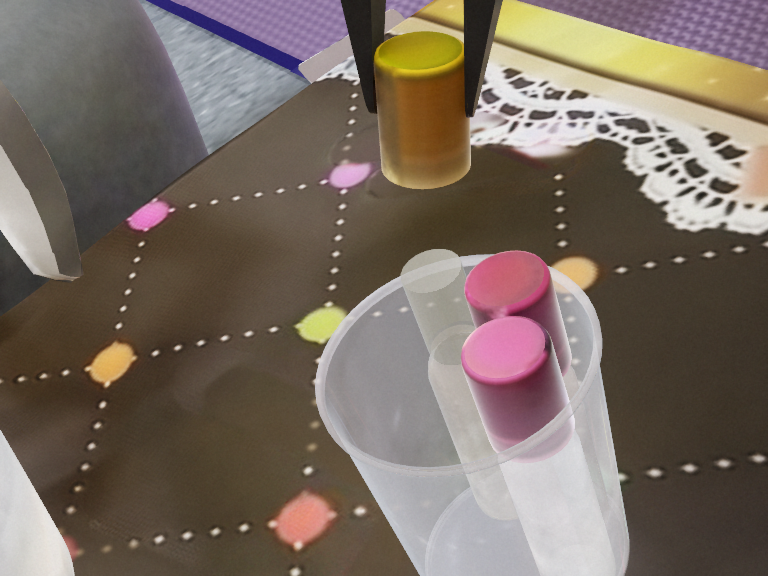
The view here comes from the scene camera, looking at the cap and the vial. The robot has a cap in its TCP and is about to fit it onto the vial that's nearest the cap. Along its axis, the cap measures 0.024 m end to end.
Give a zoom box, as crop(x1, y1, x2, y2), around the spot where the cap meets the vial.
crop(310, 0, 750, 440)
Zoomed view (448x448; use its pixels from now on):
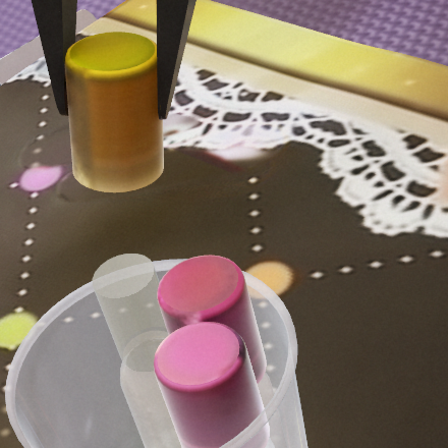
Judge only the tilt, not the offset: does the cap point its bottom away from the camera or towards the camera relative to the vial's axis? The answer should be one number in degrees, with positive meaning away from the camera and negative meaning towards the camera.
-3
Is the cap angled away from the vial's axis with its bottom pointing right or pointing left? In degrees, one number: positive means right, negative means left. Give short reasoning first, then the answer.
Bottom at (118, 167)
20 mm back along its center line: (113, 69)
If it were straight, that would be at (88, 78)
The difference has a component of 26.4 px right
At about 5.76 px/mm, that's 26.4 / 5.76 = 4.6 mm
Its upper end leans asin(4.6 / 20) = 13° that way, so its bottom points left
So: -13
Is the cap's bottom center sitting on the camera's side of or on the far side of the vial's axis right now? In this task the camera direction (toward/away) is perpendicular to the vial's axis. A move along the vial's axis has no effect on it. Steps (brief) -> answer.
Bottom at (118, 167), vial at (122, 275)
Gap along the axis ≈ 22.1 mm
Pushed straight on, it lands at (147, 255)
Its miss has a component of 11.0 px away from the camera
Scale that way ≈ 3.3 px/mm
Offset = 11.0 / 3.3 = 3.3 mm
So: Far side
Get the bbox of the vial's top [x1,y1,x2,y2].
[92, 253, 153, 297]
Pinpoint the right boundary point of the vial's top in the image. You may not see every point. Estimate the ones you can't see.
(153, 264)
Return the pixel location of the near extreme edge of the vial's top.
(129, 295)
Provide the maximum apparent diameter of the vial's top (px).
64
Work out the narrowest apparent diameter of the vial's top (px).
41
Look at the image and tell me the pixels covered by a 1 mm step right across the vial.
5.2
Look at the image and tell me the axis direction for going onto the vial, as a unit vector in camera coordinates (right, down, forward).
[0.28, 0.71, 0.65]
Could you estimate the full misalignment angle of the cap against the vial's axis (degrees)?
14
